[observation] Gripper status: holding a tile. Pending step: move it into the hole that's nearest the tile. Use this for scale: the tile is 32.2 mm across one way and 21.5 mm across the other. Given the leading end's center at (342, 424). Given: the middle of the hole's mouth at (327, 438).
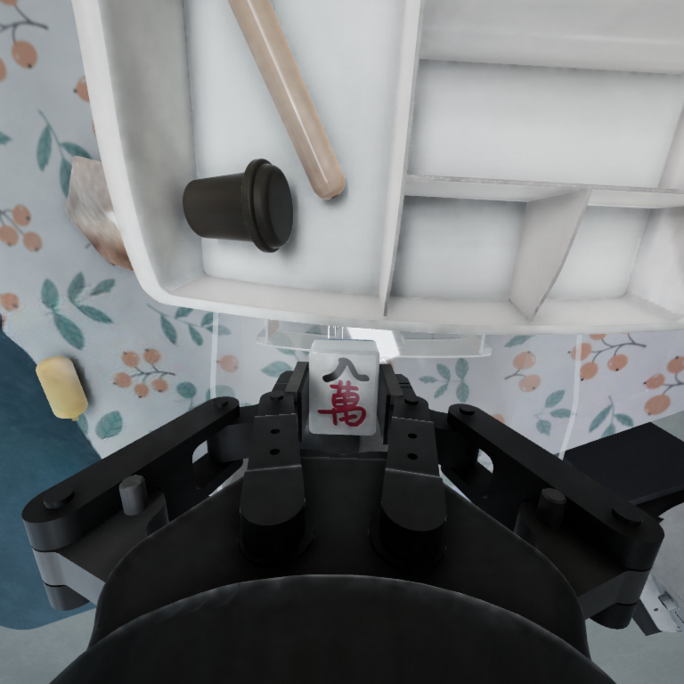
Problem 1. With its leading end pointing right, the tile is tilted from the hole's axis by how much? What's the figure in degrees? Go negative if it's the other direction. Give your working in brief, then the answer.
Leading end at (342, 424)
30 mm back along its center line: (344, 369)
If it were straight, that would be at (344, 370)
The difference has a component of 0.7 px left
At about 2.05 px/mm, that's 0.7 / 2.05 = 0.3 mm
Its rear end leans asin(0.3 / 30) = 1° that way, so its leading end points right
Final answer: 1
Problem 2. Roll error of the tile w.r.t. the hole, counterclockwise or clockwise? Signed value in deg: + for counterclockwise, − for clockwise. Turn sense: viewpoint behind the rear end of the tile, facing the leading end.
-1
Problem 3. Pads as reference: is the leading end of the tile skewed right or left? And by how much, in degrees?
0°
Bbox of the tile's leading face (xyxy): [309, 413, 375, 437]
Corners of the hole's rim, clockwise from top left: (297, 424), (360, 427), (362, 454), (290, 452)
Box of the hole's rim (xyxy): [290, 424, 362, 454]
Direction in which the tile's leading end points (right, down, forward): [-0.02, 0.96, 0.27]
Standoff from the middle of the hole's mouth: 7.6 mm
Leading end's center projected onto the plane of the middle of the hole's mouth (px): (342, 437)
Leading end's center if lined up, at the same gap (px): (328, 425)
